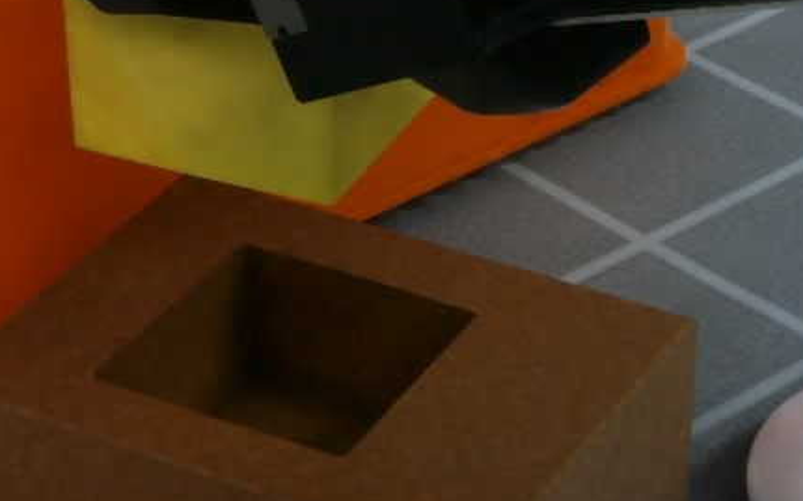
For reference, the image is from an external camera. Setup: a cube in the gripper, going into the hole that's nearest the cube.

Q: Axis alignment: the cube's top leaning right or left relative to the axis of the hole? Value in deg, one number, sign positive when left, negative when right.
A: 1

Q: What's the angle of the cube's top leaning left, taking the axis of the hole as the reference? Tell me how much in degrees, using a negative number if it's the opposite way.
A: 1

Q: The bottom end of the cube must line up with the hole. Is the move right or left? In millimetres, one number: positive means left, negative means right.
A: -1.9

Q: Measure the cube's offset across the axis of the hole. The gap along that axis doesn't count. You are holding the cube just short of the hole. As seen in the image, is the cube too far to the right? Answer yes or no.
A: No

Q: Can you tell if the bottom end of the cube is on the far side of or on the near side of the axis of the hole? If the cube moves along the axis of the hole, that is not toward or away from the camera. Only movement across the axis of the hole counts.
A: far side

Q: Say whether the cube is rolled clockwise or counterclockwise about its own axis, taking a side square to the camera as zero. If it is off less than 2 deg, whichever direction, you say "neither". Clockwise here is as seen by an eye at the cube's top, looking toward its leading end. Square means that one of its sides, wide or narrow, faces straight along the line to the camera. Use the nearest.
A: clockwise

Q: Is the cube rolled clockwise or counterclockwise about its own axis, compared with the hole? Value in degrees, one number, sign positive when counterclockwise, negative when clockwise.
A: 4

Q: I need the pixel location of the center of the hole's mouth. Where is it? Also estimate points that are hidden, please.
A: (289, 344)

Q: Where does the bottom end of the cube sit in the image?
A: (268, 111)

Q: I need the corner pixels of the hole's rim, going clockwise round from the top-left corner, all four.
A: (89, 377), (243, 241), (483, 313), (341, 459)

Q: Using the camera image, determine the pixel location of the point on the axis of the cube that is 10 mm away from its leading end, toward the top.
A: (265, 38)

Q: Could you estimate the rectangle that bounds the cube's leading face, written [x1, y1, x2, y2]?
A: [71, 23, 456, 210]

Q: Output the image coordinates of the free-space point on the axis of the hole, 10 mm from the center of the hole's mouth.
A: (288, 277)

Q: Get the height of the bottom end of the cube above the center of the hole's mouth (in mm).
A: 33.1 mm

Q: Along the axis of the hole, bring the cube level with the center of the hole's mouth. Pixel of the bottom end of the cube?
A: (274, 340)

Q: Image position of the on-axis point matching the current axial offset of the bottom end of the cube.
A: (284, 115)
